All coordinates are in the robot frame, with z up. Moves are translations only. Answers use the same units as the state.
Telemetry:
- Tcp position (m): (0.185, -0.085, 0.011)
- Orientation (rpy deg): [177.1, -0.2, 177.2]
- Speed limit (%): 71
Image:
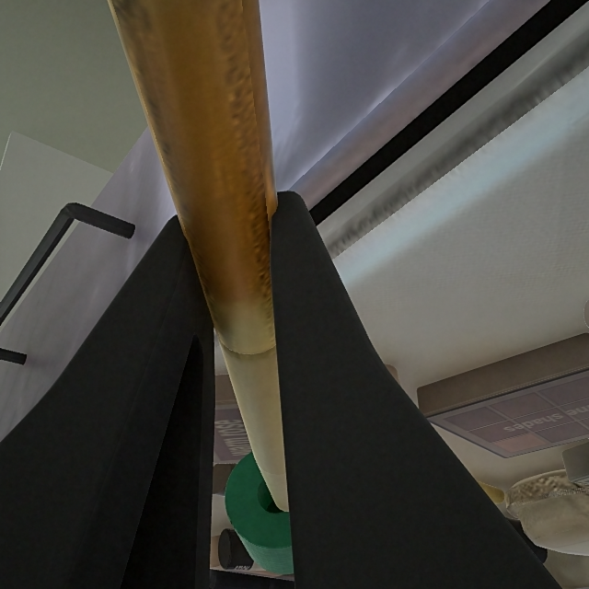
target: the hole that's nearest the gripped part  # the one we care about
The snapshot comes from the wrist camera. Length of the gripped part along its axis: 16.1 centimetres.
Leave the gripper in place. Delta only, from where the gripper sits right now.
(0.000, 0.000, 0.000)
